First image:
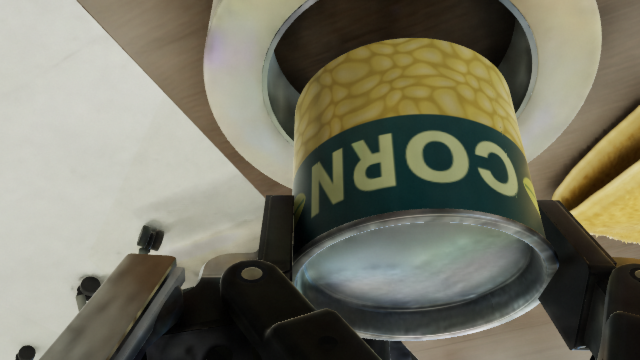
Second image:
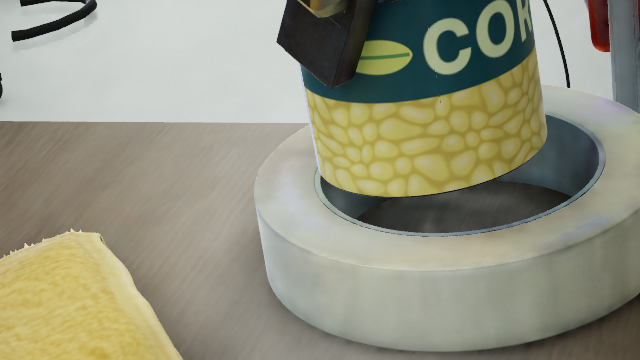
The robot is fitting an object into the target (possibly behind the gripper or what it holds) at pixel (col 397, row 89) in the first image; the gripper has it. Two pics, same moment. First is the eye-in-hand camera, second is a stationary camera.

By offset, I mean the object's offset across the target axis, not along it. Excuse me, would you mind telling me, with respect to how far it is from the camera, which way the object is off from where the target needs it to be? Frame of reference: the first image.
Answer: Too far from the camera

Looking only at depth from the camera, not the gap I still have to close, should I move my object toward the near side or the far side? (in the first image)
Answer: Toward the near side.

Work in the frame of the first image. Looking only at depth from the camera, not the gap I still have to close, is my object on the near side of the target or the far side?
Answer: It's on the far side.

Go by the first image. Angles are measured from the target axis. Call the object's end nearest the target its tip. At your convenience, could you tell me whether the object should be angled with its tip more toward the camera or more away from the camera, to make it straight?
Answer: Away

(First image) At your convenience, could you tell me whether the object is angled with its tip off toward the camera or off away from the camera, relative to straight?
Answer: Toward

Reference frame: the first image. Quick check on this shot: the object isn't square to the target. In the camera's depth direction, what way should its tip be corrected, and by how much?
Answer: Away from the camera, 4.0°
